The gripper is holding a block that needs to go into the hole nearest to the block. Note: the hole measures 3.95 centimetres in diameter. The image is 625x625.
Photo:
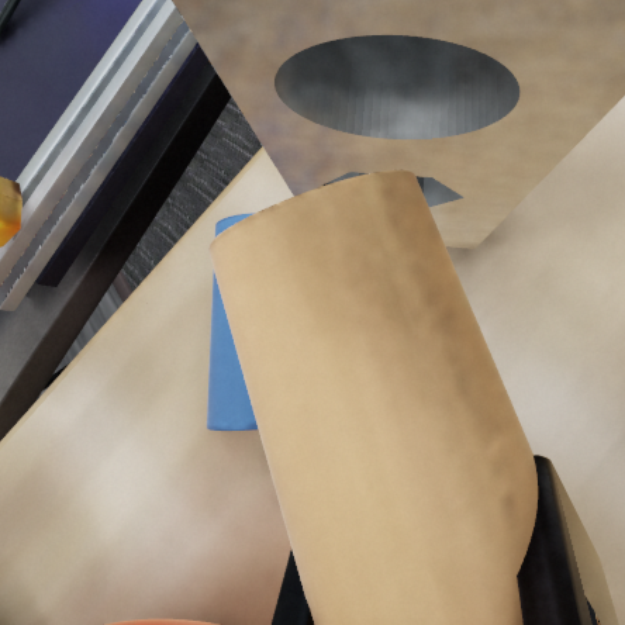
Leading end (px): x=313, y=212
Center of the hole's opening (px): x=393, y=97
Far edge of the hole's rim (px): x=383, y=138
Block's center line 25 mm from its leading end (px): x=365, y=358
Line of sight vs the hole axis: 66°
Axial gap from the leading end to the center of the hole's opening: 17.0 mm
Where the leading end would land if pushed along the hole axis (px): x=323, y=122
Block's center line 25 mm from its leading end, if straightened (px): x=297, y=367
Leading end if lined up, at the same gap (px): x=387, y=200
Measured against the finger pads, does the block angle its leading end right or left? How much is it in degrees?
1° left
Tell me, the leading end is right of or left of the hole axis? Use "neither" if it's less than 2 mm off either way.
Left
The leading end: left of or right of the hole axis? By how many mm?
11.8 mm left
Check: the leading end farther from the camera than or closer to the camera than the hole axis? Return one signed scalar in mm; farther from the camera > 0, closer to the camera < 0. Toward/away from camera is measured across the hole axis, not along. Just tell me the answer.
13.8
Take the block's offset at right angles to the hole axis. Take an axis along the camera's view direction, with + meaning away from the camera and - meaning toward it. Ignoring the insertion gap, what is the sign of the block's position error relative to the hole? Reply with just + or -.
+
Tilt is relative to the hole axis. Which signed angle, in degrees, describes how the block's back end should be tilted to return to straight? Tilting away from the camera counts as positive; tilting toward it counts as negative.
-3°
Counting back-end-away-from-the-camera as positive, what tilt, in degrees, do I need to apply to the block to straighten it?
-3 degrees
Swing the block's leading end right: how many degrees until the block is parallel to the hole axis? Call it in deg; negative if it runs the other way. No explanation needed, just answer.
25
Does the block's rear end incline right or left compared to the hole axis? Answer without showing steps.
Right
